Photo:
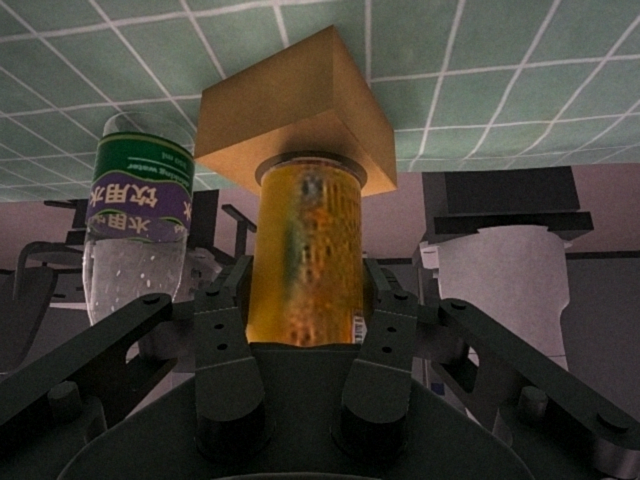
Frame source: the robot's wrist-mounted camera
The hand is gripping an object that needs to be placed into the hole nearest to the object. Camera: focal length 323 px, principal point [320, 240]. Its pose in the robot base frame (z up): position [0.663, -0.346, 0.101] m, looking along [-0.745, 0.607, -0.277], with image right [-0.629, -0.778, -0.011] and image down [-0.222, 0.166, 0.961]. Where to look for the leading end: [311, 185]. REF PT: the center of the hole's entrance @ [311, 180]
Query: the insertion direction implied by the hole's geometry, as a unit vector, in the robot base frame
[0.00, 0.00, -1.00]

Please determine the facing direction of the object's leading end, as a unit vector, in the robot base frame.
[-0.02, -0.01, -1.00]

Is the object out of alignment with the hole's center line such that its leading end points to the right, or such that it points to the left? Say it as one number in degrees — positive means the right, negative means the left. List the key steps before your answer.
Leading end at [311, 185]
50 mm back along its center line: [307, 284]
If it were straight, that would be at [309, 284]
The difference has a component of 2.3 px to the left
At about 2.19 px/mm, that's 2.3 / 2.19 = 1.1 mm
Its tail end leans asin(1.1 / 50) = 1° that way, so its leading end points to the right
Answer: 1

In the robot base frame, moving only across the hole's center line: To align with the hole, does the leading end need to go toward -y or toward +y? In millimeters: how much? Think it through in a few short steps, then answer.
Move to the right ≈ -0.2 mm, along [-0.66, -0.76, 0.00]
Move away from the viewer ≈ 27.1 mm, along [-0.76, 0.66, 0.00]
y: -0.2 × -0.76 + 27.1 × 0.66 = 18.0 mm
Answer: 18.0 mm +y

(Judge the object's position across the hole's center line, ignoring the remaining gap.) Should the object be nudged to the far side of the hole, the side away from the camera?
Yes
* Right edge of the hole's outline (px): [356, 181]
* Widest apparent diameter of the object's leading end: 101 px
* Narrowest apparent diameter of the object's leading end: 46 px
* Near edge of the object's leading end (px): [312, 158]
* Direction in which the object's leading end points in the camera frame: [0.03, -0.96, 0.29]
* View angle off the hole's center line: 64°
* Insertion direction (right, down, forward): [0.01, -0.96, 0.28]
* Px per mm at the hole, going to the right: 1.7

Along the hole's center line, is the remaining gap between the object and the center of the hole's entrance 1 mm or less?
No
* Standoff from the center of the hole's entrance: 16.1 mm
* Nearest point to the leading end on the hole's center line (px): [310, 205]
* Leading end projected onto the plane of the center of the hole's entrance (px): [312, 156]
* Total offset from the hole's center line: 27.1 mm
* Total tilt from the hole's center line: 1°
